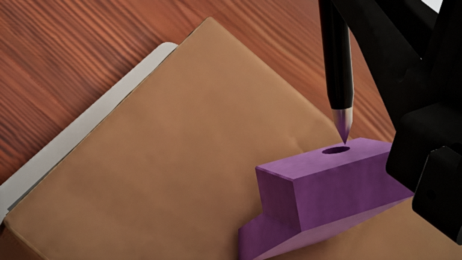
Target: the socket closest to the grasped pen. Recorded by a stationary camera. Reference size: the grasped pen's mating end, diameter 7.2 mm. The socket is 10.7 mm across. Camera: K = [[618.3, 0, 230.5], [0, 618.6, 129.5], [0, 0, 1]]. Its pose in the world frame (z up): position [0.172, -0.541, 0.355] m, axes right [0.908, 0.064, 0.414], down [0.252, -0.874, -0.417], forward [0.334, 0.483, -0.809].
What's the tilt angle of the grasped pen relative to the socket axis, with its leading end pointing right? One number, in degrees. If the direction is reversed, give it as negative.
-4
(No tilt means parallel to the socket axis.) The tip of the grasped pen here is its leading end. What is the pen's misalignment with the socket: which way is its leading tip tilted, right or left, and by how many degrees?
Left, 4 degrees
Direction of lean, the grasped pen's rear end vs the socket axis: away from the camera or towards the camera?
Towards
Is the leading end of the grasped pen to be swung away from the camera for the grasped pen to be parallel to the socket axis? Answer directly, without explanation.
No
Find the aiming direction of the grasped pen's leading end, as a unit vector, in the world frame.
[0.45, -0.70, -0.55]
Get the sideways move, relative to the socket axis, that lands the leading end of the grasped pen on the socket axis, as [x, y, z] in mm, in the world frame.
[-2.5, 0.2, -2.9]
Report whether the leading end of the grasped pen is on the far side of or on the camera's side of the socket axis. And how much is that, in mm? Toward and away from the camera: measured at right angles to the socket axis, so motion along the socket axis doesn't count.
1 mm to the camera's side
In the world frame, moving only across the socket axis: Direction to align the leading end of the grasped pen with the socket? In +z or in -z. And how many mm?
3 mm -z
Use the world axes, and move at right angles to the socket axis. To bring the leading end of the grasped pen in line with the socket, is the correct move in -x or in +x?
-x
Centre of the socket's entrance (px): [335, 150]
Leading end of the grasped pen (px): [345, 145]
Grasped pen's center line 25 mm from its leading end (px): [339, 80]
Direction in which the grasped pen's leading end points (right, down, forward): [0.13, 0.96, 0.26]
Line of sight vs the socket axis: 77 deg
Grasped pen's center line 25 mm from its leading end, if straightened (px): [334, 80]
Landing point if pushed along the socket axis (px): [345, 149]
